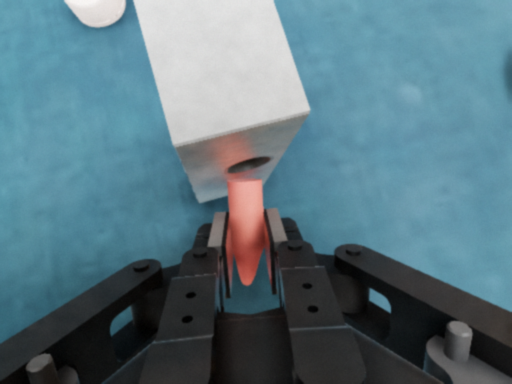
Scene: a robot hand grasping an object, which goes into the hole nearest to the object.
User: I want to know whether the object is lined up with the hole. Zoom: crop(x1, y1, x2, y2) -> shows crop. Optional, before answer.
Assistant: crop(150, 80, 370, 300)
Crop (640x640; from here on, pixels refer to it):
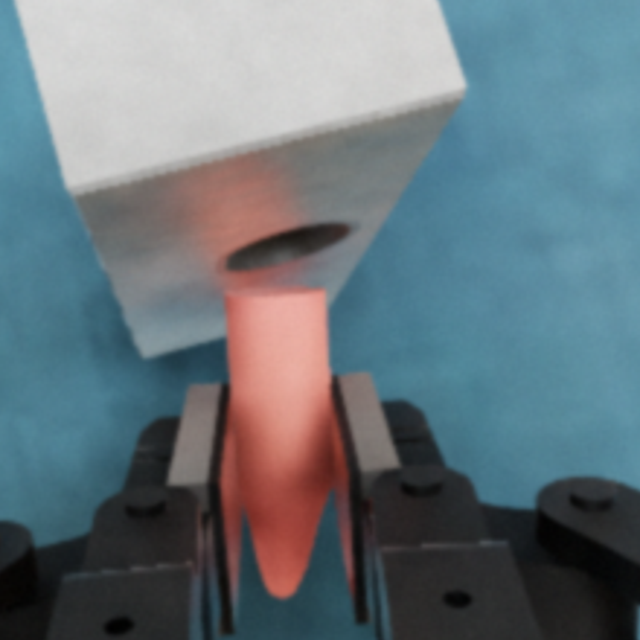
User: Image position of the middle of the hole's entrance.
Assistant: (286, 247)
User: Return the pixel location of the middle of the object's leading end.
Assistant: (273, 291)
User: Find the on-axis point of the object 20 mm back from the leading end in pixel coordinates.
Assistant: (280, 420)
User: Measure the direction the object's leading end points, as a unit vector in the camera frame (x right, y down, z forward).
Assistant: [-0.05, -0.99, -0.12]
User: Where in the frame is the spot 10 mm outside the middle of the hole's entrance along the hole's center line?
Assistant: (307, 315)
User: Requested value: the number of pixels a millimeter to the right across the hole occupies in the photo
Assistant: 7.2
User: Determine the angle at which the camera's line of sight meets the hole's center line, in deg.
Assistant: 77
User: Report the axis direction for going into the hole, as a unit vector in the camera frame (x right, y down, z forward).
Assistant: [-0.29, -0.95, 0.14]
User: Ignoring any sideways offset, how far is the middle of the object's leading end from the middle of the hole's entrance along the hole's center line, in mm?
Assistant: 3.1 mm
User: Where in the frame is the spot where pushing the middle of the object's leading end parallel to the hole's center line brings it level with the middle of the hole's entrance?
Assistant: (268, 272)
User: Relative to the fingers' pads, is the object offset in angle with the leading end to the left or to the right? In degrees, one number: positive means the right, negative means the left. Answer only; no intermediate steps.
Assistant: +1
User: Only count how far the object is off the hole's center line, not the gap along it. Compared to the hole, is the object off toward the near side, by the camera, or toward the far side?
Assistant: Toward the far side, 12.7 mm.
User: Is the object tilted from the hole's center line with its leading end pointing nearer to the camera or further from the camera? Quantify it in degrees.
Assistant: 15° nearer
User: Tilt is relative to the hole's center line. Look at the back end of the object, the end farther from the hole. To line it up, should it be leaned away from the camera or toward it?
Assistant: Toward it
